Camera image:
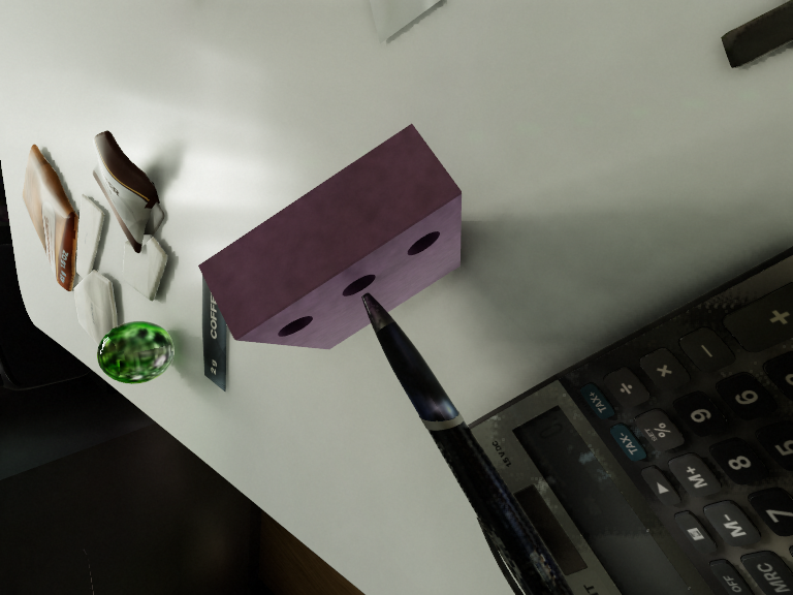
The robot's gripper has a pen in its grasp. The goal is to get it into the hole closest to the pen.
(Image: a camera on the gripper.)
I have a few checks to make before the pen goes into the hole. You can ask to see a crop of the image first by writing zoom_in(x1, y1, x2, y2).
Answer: zoom_in(300, 250, 410, 360)
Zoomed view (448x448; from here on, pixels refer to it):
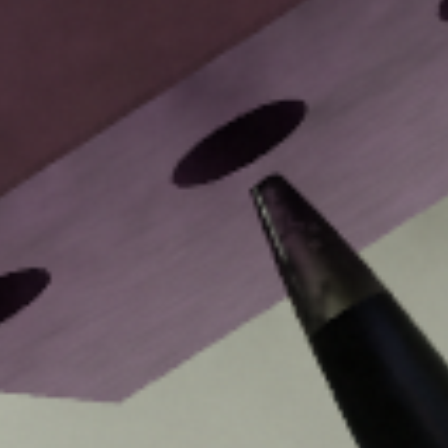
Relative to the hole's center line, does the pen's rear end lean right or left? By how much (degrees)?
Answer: 1° right
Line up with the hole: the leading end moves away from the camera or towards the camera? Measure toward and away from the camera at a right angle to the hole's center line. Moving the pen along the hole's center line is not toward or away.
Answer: towards
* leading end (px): (266, 183)
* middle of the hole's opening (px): (240, 143)
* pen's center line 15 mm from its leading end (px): (353, 323)
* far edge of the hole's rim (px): (251, 163)
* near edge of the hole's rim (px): (227, 122)
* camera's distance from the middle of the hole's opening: 13.3 cm
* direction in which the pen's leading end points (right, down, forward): [-0.52, -0.82, 0.25]
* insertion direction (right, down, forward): [-0.52, -0.83, 0.23]
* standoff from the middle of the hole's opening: 2.9 mm
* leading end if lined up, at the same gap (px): (256, 171)
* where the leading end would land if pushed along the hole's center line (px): (249, 156)
